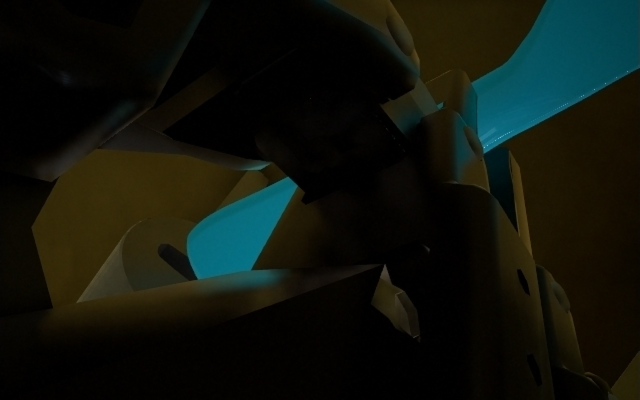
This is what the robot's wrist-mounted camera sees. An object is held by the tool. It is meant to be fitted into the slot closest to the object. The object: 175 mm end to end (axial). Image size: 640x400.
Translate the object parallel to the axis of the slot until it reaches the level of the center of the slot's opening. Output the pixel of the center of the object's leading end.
(198, 280)
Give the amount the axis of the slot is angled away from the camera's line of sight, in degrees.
53
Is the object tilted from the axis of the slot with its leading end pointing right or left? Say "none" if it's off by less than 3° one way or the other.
left
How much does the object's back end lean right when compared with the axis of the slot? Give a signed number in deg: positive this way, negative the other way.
18
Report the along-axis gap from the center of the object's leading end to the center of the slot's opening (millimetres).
2
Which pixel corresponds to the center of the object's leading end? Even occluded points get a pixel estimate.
(201, 276)
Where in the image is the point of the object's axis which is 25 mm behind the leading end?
(275, 235)
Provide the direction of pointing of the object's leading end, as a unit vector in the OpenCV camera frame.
[-0.82, 0.47, 0.34]
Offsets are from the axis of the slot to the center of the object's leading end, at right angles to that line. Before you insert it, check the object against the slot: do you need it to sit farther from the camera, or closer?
Farther
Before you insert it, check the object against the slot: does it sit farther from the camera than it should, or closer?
Closer
